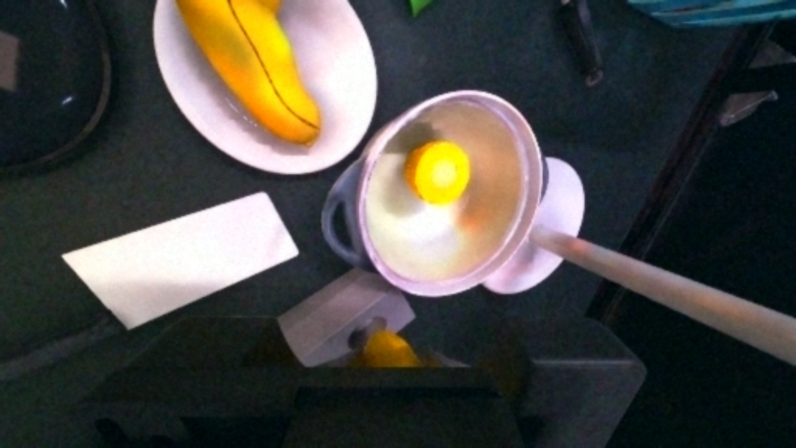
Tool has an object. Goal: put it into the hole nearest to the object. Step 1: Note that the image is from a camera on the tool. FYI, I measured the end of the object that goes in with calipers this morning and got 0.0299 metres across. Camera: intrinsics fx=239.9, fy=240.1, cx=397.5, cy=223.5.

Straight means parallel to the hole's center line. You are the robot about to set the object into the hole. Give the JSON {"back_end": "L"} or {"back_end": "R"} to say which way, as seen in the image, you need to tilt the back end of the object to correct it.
{"back_end": "R"}

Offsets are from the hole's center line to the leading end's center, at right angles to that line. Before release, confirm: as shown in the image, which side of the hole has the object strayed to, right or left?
Right

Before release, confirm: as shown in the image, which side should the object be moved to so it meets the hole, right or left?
Left

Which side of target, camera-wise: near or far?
Near.

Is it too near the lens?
Yes

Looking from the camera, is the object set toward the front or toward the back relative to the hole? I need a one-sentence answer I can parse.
It is set toward the front.
